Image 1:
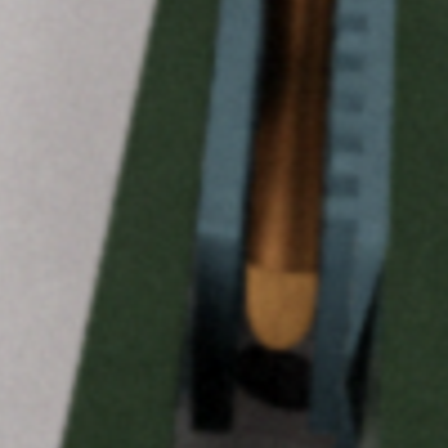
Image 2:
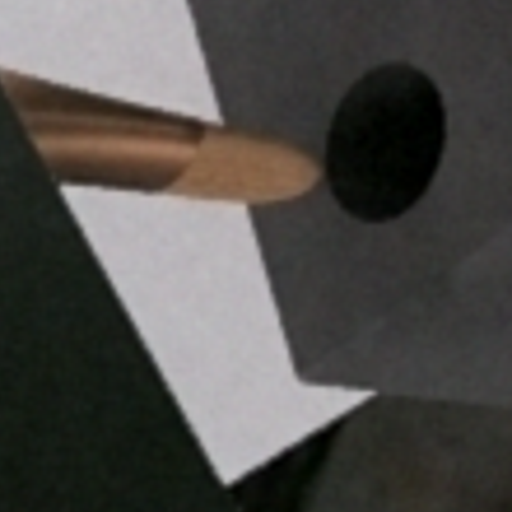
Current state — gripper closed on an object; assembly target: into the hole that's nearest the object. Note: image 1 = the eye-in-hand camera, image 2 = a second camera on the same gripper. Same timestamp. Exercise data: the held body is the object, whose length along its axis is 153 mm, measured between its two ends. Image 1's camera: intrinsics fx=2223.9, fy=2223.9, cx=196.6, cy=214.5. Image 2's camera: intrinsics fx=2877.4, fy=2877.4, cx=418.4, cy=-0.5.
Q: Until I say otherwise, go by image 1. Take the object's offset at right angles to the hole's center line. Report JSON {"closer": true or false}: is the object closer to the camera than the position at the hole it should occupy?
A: {"closer": true}

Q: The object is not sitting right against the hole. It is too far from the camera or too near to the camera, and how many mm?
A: Too near to the camera, by 2.6 mm.

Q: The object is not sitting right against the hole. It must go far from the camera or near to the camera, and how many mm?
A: Far from the camera, by 2.6 mm.

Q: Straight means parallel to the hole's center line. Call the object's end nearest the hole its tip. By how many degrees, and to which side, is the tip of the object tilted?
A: 14° to the right

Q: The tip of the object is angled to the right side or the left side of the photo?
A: It is angled to the right side.

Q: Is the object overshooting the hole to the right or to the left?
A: left

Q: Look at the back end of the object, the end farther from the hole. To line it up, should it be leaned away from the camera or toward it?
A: Toward it

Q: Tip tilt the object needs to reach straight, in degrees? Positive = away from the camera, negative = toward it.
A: +7°

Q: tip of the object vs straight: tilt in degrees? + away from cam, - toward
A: -7°
